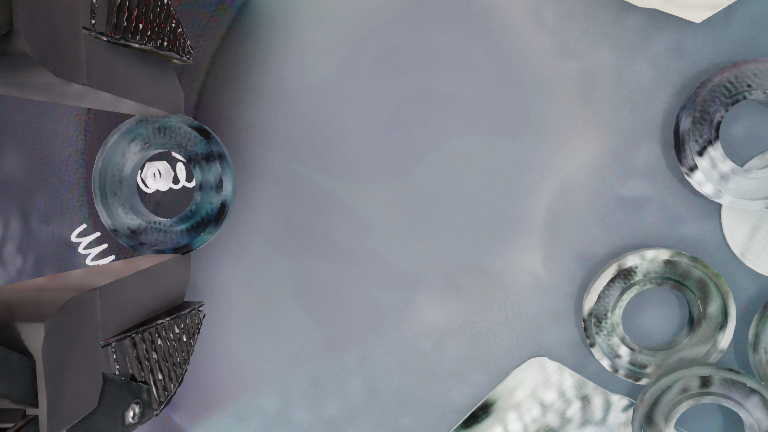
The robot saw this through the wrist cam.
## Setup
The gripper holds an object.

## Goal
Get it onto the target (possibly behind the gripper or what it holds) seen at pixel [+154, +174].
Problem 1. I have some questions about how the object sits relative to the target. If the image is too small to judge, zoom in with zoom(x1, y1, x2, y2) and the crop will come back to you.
zoom(70, 90, 270, 290)
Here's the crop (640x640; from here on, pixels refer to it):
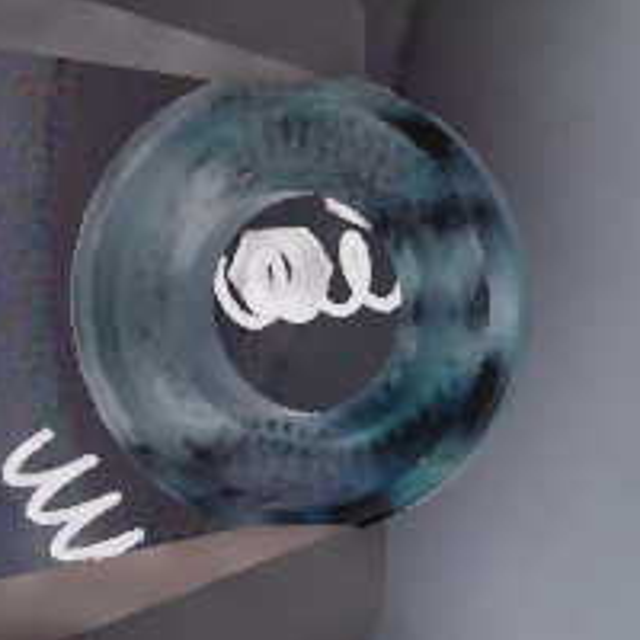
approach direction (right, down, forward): [0.12, -0.08, 0.99]
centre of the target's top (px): (269, 269)
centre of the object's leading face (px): (316, 304)
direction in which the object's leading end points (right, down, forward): [0.10, -0.05, 0.99]
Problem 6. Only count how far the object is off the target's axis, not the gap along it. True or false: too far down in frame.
True
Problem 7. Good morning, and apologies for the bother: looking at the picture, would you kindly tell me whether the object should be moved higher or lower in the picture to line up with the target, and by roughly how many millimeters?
Higher, by 3.8 mm
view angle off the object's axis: 27 deg
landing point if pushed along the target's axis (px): (344, 303)
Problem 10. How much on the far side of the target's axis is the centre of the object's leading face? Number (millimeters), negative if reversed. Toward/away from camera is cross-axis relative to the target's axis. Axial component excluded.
-8.4
